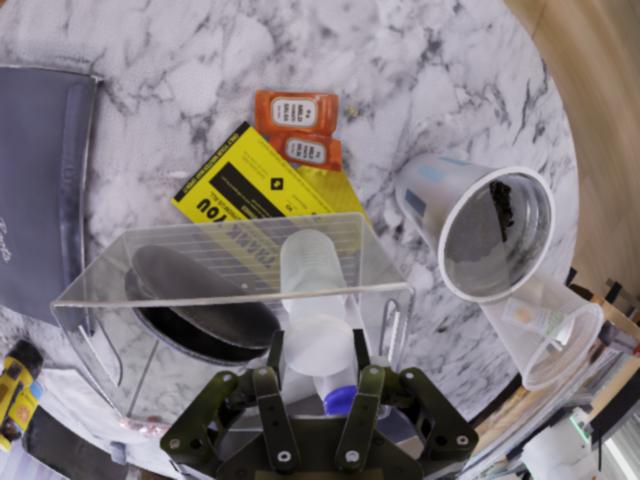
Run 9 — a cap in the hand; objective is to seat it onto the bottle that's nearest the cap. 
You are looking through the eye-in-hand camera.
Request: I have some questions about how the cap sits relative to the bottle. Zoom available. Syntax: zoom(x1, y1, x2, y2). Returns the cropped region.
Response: zoom(250, 270, 360, 380)
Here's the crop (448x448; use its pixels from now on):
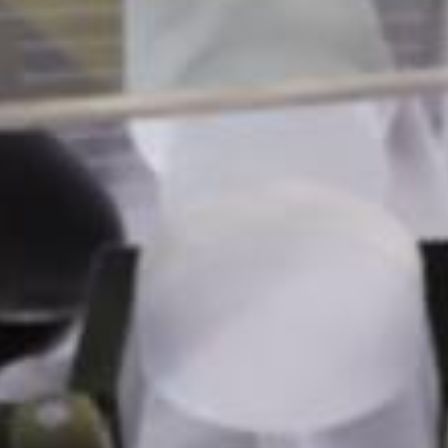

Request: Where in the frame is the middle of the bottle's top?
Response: x=275, y=189

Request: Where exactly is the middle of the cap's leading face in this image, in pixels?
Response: x=279, y=290

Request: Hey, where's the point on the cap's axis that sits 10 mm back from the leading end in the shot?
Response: x=281, y=335

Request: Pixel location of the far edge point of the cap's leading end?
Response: x=295, y=386

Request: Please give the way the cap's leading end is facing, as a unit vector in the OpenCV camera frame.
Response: [-0.02, -0.42, 0.91]

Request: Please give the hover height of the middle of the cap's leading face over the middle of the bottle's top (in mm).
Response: 25 mm

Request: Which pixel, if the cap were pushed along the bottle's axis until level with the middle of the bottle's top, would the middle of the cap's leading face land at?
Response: x=264, y=191

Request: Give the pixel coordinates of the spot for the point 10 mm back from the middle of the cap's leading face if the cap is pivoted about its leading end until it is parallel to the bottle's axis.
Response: x=286, y=335

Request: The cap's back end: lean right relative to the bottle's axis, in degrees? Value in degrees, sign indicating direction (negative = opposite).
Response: -5

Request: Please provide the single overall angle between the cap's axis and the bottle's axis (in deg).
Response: 5°
